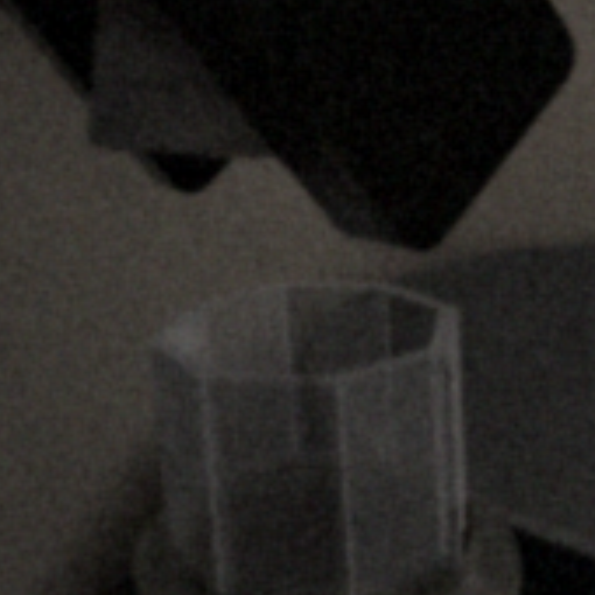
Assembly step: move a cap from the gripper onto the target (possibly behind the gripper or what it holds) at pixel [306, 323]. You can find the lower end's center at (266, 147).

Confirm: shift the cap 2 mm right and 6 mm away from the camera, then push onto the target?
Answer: No. That move goes the wrong way. Tilt the cap's top 5.4° left and 3.5° towards the camera, pivoting on its lower end. Move the cap 2 mm right and 6 mm towards the camera. Then guide it straight on.
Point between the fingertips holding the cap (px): (336, 143)
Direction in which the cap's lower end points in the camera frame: [-0.03, 1.00, 0.08]
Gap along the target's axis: 15 mm
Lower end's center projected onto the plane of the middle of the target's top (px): (277, 304)
